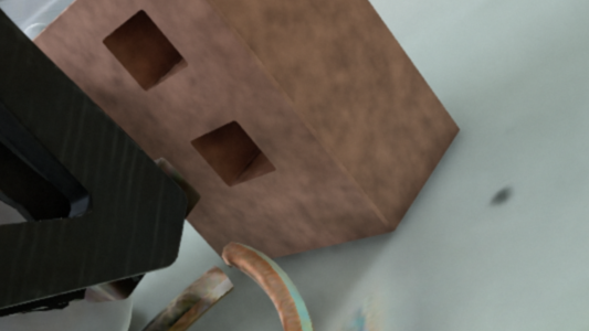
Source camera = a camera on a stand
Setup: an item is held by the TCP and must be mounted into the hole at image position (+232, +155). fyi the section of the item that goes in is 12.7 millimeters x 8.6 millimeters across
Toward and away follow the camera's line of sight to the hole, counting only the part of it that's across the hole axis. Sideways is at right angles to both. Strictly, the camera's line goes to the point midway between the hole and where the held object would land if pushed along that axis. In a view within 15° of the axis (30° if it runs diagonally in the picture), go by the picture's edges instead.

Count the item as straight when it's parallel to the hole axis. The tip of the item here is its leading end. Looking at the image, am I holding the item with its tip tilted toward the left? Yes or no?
Yes
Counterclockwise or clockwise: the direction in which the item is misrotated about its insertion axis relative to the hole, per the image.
clockwise
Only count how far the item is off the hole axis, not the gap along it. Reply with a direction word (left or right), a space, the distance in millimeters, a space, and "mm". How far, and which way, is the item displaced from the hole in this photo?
left 5.1 mm
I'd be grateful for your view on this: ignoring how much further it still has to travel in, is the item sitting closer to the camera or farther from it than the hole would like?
closer
